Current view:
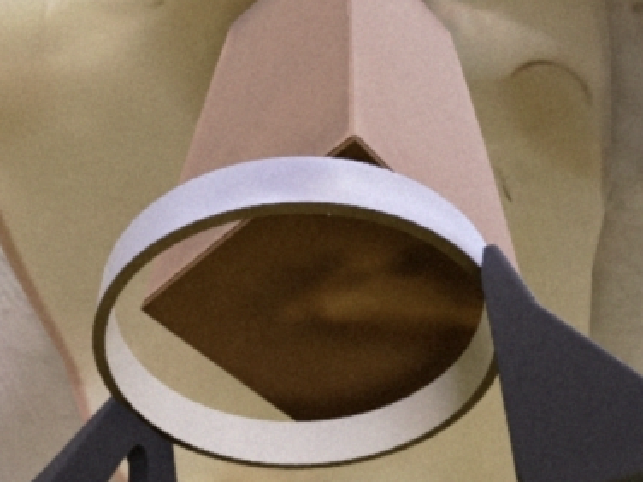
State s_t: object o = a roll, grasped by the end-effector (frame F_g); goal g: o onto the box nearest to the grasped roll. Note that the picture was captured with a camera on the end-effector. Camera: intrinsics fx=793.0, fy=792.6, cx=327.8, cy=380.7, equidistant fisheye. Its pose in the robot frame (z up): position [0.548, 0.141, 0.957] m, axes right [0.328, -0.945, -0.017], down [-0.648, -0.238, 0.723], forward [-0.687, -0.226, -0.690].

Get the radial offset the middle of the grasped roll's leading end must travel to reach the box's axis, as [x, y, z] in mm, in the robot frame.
[-4.7, -9.8, 0.0]
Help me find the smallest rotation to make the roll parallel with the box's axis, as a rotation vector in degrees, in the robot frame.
[-5, 5, 0]
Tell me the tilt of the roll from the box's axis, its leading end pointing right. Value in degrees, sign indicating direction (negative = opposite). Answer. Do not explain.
-4
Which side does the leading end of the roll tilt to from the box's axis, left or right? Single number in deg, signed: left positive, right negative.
4
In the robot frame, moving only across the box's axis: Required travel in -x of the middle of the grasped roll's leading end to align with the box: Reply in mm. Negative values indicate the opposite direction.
4.7
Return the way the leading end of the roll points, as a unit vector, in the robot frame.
[0.09, 0.09, -0.99]
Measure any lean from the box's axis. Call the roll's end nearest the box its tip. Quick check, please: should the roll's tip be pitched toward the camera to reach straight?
No
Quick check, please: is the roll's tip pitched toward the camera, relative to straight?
Yes
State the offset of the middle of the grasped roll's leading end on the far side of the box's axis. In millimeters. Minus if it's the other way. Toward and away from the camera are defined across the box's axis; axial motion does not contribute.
-7.4
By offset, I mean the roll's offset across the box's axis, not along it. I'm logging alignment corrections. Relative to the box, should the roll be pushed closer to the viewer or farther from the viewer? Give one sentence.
It should be pushed farther from the viewer.
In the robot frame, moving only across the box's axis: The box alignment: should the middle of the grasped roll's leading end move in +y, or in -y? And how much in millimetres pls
-y, 9.8 mm
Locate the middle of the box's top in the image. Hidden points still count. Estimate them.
(337, 316)
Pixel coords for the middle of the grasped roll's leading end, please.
(299, 317)
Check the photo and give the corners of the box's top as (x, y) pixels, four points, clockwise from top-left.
(138, 309), (355, 137), (535, 325), (325, 444)
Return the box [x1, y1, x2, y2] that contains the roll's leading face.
[101, 157, 497, 428]
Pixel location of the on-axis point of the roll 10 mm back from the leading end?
(300, 355)
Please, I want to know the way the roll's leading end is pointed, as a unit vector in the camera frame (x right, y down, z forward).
[-0.04, -0.80, 0.60]
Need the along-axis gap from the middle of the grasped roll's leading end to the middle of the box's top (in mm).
9.1 mm
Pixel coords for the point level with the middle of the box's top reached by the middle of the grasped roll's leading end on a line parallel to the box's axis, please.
(301, 288)
